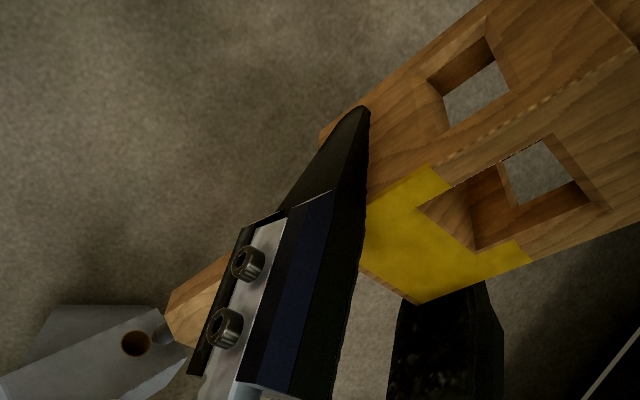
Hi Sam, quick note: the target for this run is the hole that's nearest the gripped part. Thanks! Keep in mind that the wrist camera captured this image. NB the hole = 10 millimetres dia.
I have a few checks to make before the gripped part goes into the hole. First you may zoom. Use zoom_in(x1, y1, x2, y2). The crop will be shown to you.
zoom_in(110, 290, 210, 390)
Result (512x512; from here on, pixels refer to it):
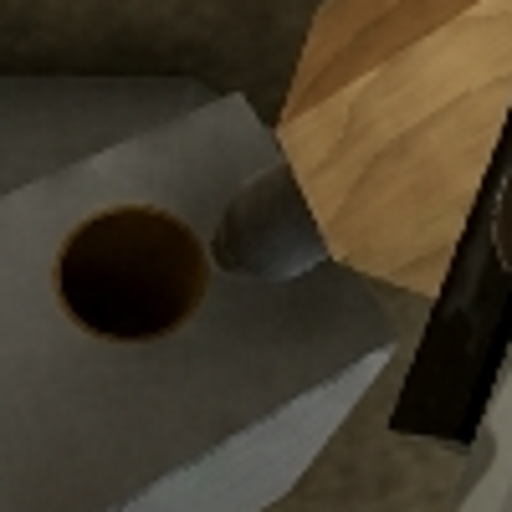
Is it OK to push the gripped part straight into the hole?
No. Tilt the gripped part's rear end 13.8 deg to the left and 6.9 deg away from the viewer, pivoting on its leading end. Move the gripped part 5.7 mm to the left and 4.0 mm toward the viewer. Then push it straight in.
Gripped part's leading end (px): (236, 247)
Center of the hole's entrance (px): (132, 272)
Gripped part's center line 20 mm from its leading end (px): (365, 172)
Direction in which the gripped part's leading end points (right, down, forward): [-0.69, 0.46, 0.56]
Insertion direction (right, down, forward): [-0.52, 0.67, 0.53]
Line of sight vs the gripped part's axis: 28.1 deg
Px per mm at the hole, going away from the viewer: 13.1
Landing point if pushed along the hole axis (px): (227, 262)
